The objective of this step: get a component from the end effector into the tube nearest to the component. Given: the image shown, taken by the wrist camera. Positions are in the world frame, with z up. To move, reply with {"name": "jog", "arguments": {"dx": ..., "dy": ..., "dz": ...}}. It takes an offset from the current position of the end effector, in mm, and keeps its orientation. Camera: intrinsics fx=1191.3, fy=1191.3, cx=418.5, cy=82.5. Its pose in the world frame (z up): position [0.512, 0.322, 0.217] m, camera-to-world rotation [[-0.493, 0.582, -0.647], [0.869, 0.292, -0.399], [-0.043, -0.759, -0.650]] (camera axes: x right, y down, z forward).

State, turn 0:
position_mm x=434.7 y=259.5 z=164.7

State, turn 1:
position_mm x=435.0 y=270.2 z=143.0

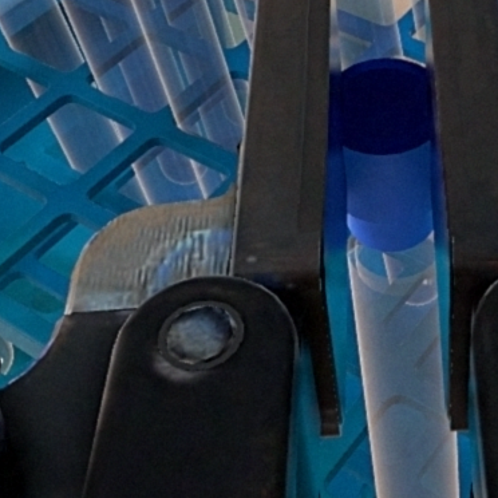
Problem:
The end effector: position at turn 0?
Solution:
x=434.7 y=259.5 z=164.7
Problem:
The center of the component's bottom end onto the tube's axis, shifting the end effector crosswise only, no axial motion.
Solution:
{"name": "jog", "arguments": {"dx": -2.4, "dy": -1.2, "dz": 0.0}}
